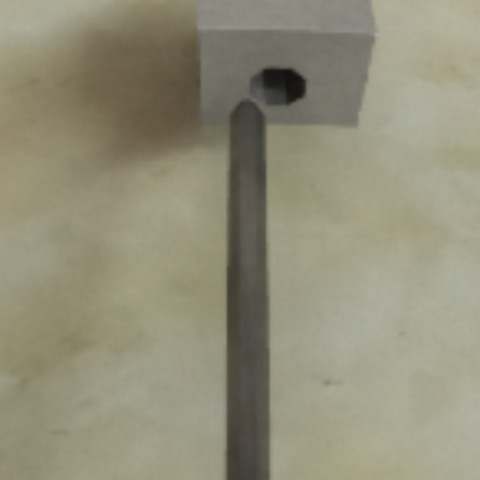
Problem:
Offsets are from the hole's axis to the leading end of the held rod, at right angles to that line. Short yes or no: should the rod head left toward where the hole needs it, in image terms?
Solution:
No

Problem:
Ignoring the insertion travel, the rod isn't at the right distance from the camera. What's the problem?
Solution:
It's too close to the camera.

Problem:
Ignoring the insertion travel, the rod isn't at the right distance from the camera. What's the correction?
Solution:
Move it farther from the camera.

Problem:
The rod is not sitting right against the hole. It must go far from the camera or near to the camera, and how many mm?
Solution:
Far from the camera, by 2 mm.
